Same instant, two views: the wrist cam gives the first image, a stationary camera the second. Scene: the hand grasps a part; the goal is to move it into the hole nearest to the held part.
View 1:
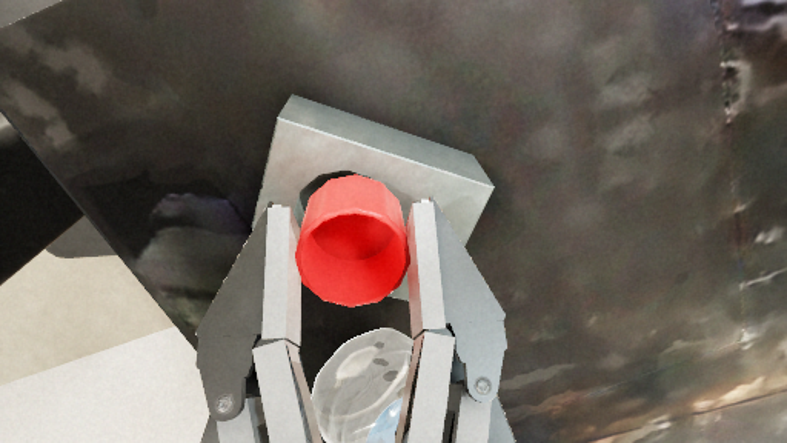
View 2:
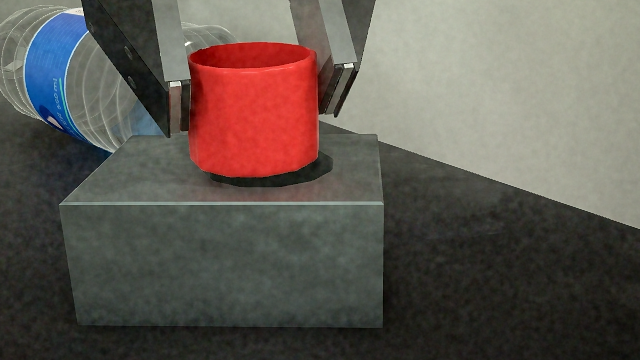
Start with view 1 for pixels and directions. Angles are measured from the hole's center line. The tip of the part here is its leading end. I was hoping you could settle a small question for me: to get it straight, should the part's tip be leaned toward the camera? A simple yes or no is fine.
Yes
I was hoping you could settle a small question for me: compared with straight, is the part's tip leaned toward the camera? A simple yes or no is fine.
No
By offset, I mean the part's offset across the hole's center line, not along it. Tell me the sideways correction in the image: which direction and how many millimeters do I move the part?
Left, 3.7 mm
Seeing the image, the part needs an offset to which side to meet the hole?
The left
